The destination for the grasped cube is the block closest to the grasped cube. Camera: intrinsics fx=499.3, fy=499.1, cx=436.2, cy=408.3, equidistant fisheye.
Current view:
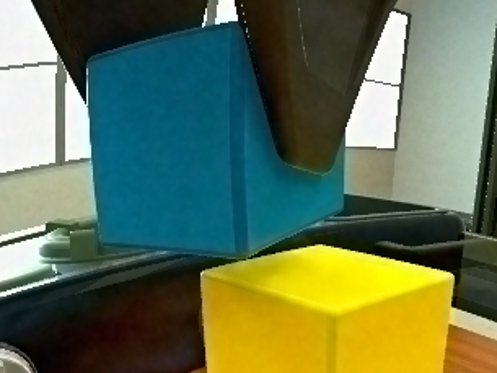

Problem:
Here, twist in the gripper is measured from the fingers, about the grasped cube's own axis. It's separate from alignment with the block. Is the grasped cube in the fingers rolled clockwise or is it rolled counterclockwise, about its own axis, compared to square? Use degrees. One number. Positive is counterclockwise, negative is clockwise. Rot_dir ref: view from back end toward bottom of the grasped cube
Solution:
-1

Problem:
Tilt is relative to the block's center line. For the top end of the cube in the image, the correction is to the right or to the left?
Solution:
right

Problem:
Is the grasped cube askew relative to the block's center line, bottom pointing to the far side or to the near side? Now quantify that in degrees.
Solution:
far side, 5 deg

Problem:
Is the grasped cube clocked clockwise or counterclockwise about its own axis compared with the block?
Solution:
counterclockwise

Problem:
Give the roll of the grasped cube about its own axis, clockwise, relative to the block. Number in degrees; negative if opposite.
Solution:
-15

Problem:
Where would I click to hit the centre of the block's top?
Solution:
(326, 268)

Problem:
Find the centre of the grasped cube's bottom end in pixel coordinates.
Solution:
(223, 225)

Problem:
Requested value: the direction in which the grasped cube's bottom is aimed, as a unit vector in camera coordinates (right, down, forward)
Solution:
[-0.08, 0.82, 0.57]

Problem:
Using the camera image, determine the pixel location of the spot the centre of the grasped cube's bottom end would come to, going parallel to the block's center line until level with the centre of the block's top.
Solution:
(224, 266)
